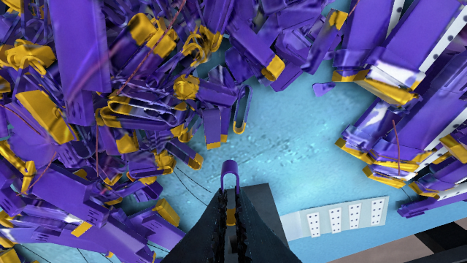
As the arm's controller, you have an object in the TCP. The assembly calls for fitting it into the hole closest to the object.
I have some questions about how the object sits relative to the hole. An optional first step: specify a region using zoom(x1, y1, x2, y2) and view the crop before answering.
zoom(160, 113, 310, 263)
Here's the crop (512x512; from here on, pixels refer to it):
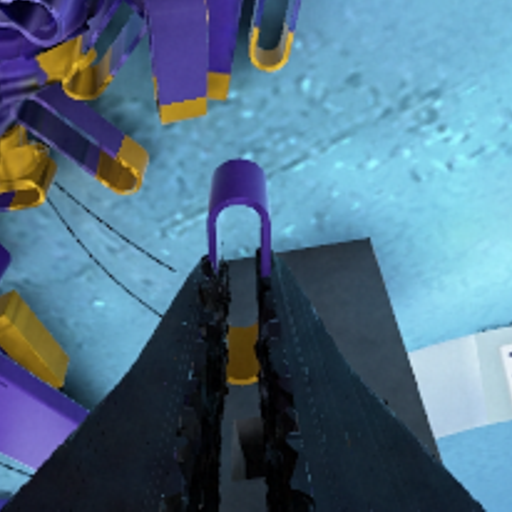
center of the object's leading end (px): (242, 357)
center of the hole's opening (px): (257, 446)
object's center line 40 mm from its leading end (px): (238, 177)
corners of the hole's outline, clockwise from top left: (232, 420), (280, 413), (284, 474), (231, 481)
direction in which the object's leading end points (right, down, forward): [0.01, 0.93, 0.37]
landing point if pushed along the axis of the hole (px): (271, 459)
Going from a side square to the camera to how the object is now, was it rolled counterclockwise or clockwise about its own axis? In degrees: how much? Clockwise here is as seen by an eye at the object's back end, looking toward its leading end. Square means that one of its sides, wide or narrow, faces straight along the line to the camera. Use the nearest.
clockwise, 1 degree
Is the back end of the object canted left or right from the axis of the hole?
right
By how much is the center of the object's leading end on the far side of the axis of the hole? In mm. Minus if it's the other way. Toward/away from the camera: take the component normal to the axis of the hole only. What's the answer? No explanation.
-3.7
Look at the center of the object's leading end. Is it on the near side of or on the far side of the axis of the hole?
near side
